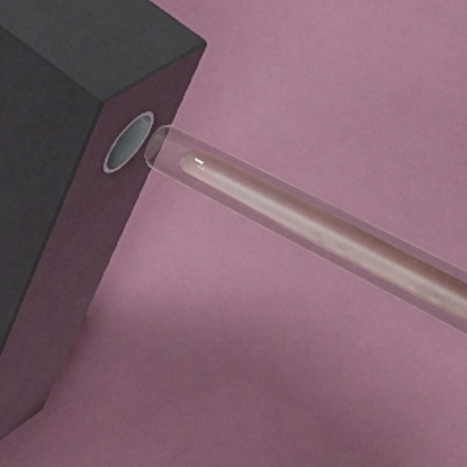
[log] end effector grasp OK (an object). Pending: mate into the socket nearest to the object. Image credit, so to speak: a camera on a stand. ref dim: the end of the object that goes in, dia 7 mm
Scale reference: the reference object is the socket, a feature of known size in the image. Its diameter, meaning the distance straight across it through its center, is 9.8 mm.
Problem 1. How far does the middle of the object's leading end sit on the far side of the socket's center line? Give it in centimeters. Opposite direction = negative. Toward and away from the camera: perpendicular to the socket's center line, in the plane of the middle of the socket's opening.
-0.64
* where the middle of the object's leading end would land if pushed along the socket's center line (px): [127, 122]

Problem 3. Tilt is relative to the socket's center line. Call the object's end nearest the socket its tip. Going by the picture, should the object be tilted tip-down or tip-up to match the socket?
tip-up

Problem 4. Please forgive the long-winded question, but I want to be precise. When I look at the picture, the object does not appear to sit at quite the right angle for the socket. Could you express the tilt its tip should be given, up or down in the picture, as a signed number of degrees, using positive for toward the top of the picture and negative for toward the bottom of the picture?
+9°
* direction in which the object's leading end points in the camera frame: [-0.79, -0.45, 0.42]
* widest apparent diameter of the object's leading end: 47 px
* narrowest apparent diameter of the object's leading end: 15 px

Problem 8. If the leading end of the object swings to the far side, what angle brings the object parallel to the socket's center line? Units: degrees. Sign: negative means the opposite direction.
-2

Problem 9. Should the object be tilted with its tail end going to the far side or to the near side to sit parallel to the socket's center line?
far side
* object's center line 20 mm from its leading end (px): [276, 204]
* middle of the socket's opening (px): [128, 142]
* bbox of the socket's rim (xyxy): [107, 115, 150, 169]
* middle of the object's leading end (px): [155, 143]
